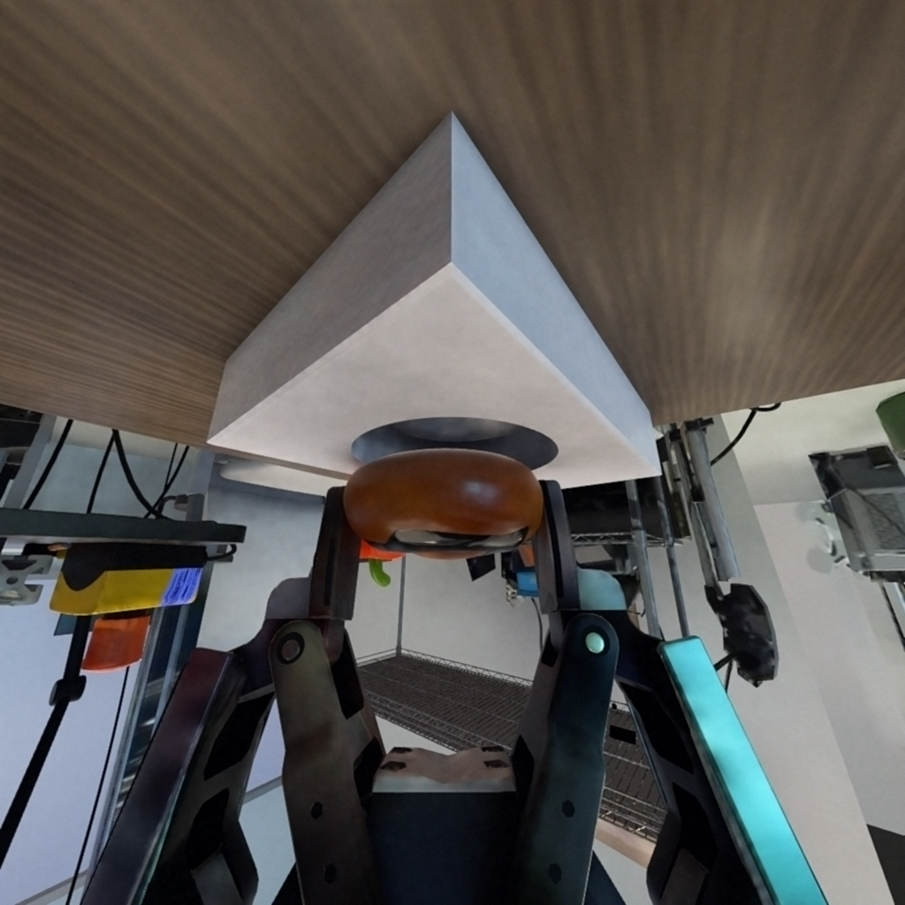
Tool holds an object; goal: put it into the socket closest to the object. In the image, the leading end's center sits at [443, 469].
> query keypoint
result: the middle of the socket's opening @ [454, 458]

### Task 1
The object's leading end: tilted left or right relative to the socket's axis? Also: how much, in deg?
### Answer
2° left

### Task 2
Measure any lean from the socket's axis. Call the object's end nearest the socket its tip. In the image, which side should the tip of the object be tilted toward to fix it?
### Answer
Right
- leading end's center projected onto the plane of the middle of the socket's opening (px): [443, 462]
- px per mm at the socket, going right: 3.1

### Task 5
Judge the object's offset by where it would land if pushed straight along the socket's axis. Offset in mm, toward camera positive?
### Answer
-6 mm

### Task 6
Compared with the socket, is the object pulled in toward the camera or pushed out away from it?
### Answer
Pushed out
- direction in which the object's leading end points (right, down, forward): [-0.03, -0.96, 0.29]
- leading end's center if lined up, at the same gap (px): [454, 464]

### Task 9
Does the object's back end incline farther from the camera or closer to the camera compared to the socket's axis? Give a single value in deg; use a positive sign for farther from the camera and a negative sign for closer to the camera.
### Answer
1

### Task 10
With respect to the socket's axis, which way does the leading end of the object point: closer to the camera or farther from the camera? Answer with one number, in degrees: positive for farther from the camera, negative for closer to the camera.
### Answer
-1
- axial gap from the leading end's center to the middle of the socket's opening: 2 mm
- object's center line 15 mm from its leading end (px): [444, 513]
